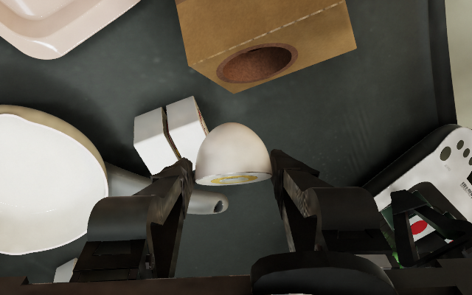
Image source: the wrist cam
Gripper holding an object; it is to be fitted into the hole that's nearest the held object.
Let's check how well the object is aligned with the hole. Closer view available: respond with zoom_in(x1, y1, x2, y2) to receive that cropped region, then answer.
zoom_in(80, 0, 340, 260)
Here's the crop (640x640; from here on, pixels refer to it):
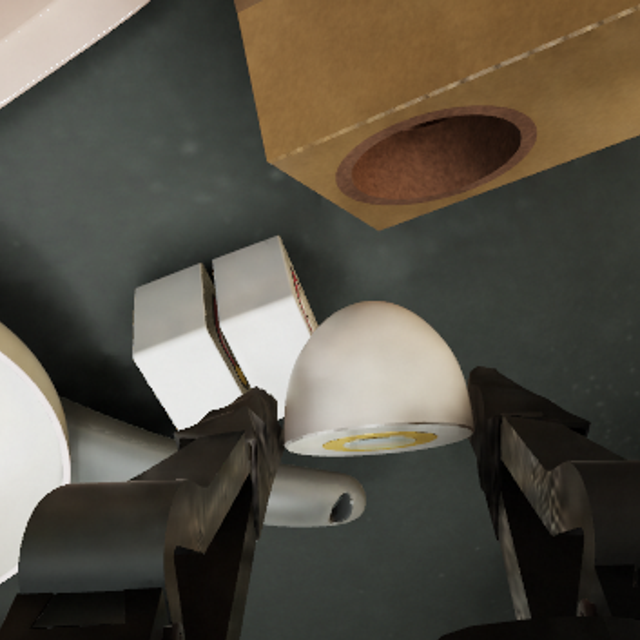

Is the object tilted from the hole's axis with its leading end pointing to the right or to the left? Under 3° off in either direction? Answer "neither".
Right

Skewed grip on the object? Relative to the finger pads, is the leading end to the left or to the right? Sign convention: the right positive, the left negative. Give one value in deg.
-3

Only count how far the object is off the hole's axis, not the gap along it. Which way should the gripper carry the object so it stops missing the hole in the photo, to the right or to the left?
It should carry it to the right.

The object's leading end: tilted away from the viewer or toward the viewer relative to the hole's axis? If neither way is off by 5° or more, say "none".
none

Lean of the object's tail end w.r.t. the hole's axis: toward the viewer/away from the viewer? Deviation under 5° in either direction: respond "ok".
ok
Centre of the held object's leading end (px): (368, 304)
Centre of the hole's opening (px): (436, 160)
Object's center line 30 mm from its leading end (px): (380, 443)
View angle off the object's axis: 73°
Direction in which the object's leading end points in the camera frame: [-0.08, -0.97, 0.23]
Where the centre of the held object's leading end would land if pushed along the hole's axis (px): (341, 179)
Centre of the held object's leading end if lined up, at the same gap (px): (466, 284)
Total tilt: 7°
